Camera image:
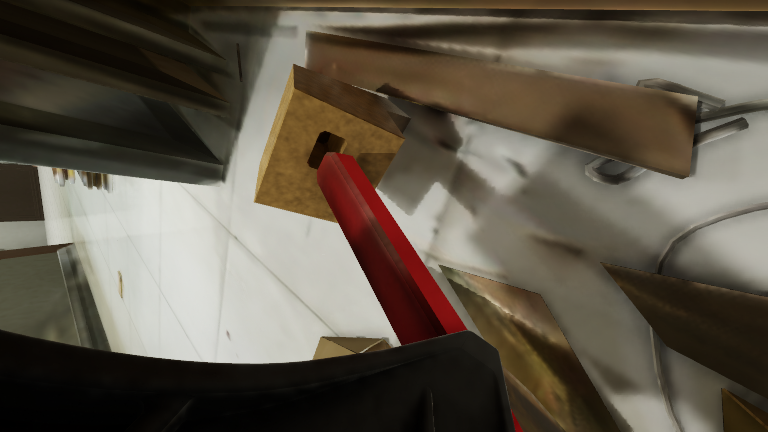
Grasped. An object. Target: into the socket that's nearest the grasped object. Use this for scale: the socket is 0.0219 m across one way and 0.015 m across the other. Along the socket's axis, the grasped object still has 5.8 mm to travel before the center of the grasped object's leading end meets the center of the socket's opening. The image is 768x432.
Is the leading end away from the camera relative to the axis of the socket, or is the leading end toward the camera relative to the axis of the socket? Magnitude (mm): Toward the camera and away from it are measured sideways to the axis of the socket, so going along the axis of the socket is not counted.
Away, 3 mm

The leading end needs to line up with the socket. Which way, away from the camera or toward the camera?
Toward

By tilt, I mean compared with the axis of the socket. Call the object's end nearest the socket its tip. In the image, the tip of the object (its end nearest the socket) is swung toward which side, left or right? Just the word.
left

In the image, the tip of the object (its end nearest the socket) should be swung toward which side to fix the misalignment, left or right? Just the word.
right

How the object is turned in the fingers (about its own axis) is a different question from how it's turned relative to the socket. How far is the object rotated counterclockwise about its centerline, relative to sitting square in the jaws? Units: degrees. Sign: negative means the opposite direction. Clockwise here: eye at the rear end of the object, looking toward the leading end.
-1

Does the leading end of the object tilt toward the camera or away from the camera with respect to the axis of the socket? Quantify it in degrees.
Toward, 14 degrees

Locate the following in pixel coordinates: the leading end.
[331, 163]

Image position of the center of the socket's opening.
[327, 153]

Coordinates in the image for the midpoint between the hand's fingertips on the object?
[457, 356]

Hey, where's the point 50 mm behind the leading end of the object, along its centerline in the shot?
[373, 237]

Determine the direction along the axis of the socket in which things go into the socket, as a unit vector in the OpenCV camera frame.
[-0.24, -0.63, 0.74]

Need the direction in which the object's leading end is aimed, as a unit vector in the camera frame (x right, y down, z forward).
[-0.46, -0.73, 0.51]

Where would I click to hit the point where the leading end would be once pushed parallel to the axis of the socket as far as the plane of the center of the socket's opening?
[330, 157]
